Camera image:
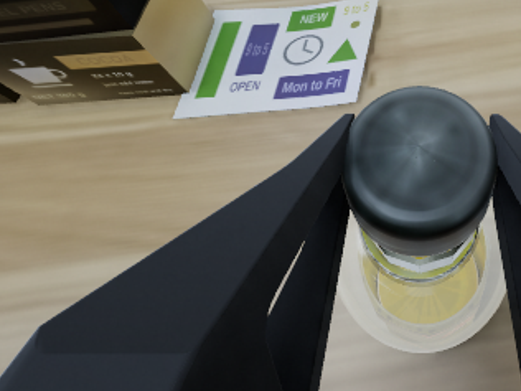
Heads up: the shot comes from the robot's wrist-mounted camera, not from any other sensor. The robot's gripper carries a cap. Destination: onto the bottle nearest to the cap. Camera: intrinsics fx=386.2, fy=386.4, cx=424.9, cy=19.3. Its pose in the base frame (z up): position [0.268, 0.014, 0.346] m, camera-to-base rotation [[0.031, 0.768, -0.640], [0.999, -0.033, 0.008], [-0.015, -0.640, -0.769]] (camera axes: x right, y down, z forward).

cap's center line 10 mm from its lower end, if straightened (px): (418, 163)
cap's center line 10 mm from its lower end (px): (419, 159)
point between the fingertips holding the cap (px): (422, 130)
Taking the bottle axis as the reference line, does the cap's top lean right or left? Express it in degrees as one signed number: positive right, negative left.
2
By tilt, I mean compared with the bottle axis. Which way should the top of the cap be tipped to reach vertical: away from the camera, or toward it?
toward
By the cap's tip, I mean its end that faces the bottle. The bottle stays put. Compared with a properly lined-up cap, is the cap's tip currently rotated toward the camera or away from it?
The tip is rotated 5° toward the camera.
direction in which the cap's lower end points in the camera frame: [0.00, 0.71, 0.71]
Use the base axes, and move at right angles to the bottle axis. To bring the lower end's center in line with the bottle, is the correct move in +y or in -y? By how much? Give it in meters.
0.000 m
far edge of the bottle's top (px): (415, 134)
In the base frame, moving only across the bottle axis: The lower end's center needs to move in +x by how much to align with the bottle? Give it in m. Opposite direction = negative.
0.004
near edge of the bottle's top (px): (426, 265)
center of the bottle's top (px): (420, 192)
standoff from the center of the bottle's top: 0.004 m
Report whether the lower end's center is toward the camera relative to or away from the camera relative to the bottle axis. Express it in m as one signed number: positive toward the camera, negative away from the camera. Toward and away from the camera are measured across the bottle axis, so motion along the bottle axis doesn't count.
-0.004
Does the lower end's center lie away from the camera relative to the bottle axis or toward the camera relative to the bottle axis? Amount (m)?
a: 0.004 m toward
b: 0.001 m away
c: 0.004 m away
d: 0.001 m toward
c
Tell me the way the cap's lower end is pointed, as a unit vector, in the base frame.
[0.09, -0.02, -1.00]
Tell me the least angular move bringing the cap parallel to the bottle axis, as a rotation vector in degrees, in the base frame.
[1, 5, 0]
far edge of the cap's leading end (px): (414, 112)
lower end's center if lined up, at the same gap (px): (420, 189)
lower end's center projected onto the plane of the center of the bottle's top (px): (419, 179)
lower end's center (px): (419, 175)
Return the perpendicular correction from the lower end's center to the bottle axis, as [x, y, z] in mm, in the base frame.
[3.8, 0.1, 0.0]
